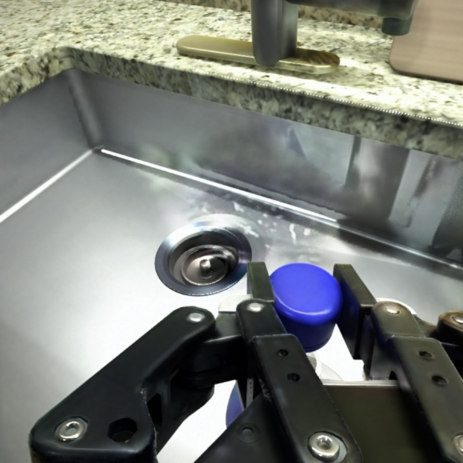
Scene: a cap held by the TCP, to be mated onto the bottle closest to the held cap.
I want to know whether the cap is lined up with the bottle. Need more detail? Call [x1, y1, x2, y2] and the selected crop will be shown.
[210, 230, 400, 420]
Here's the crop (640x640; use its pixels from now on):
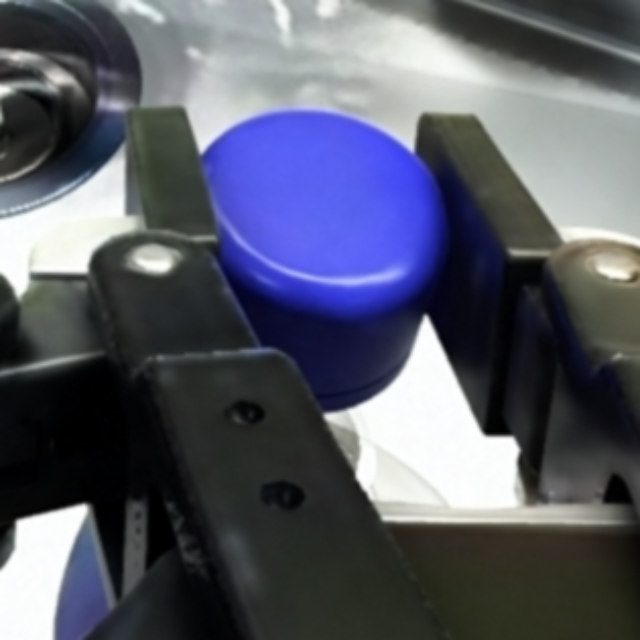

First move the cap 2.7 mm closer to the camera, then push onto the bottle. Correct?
No. Tilt the cap's top 5.2° left and 4.4° closer to the camera, pivoting on its lower end. Then make that move, and slide it straight on.

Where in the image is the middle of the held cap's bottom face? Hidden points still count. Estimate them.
(294, 307)

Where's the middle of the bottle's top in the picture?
(282, 445)

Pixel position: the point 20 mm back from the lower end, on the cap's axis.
(318, 205)

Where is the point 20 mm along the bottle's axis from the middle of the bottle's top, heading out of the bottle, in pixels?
(287, 374)

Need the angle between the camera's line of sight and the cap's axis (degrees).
36.2°

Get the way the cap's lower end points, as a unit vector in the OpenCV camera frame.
[-0.03, 0.73, 0.68]

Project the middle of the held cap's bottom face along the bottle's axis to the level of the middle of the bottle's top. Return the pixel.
(284, 426)

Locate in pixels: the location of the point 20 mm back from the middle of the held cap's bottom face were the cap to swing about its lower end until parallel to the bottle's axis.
(301, 214)
